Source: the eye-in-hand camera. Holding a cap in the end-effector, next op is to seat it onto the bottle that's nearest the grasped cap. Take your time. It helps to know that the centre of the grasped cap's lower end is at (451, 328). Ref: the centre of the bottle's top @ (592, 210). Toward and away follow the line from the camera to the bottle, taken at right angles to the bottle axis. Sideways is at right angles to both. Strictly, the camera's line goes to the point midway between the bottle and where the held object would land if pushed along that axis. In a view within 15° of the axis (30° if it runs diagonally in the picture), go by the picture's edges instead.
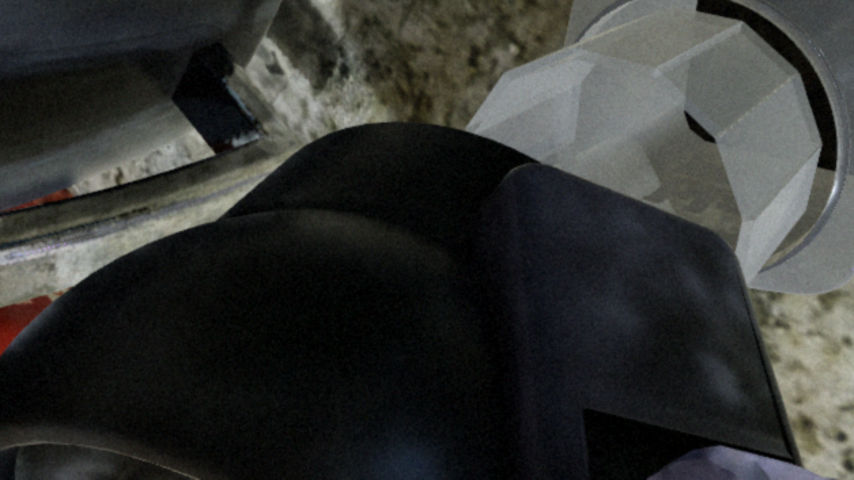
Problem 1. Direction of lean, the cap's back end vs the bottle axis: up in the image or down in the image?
down

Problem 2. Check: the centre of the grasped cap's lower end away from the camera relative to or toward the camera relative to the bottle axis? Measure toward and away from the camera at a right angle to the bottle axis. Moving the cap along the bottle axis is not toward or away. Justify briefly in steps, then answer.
Leading end at (451, 328), bottle at (592, 210)
Gap along the axis ≈ 29.8 mm
Pushed straight on, it lands at (585, 225)
Its miss has a component of 15.2 px away from the camera
Scale that way ≈ 6.45 px/mm
Offset = 15.2 / 6.45 = 2.4 mm
=> away

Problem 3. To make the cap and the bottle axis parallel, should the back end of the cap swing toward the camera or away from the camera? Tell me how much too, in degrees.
1° away

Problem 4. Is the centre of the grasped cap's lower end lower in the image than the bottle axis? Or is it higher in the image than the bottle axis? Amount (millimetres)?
1.0 mm lower

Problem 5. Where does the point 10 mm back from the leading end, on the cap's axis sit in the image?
(408, 394)

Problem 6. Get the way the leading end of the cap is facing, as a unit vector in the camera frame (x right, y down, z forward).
[0.34, -0.49, 0.80]

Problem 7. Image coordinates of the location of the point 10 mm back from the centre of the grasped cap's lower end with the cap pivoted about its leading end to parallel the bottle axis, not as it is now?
(390, 375)
